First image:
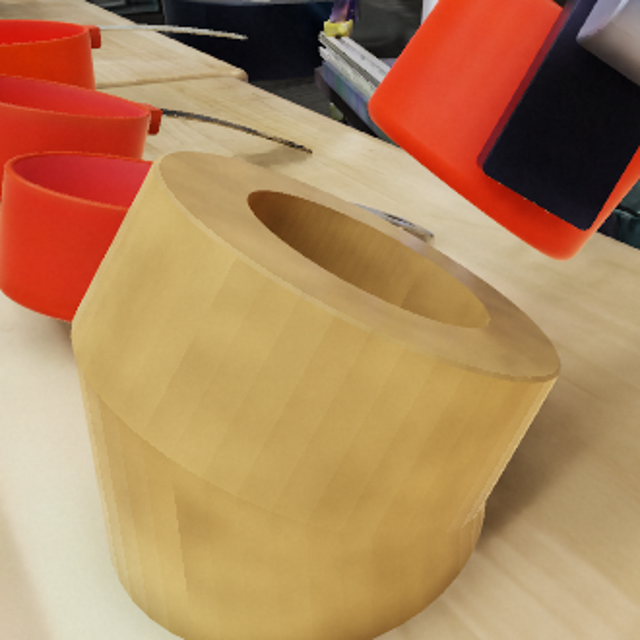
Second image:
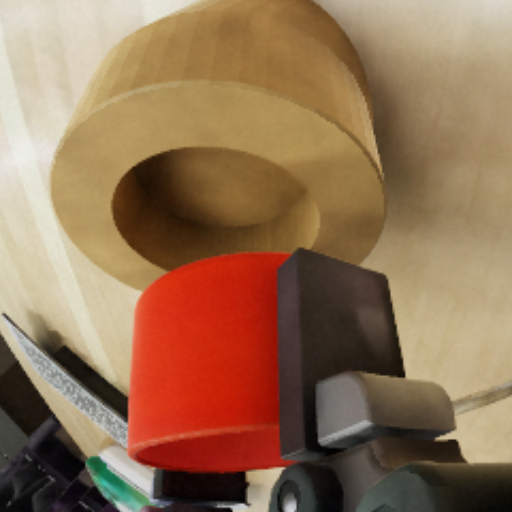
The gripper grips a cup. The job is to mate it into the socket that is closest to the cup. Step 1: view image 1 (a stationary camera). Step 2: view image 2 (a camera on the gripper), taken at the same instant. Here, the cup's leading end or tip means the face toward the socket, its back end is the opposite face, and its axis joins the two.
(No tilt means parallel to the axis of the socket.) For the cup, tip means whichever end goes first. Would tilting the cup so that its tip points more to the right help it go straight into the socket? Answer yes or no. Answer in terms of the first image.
yes

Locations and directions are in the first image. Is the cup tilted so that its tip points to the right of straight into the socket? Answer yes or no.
no

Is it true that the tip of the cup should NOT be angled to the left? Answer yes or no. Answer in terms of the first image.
yes

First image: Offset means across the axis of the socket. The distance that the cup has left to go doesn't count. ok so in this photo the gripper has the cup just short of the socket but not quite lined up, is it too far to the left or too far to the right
too far to the right

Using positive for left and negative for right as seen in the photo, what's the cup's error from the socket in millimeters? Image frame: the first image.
-9.4 mm

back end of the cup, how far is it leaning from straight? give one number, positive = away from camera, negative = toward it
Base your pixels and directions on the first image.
+2°

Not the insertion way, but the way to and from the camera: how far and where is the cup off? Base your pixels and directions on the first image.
2.0 mm too far from the camera
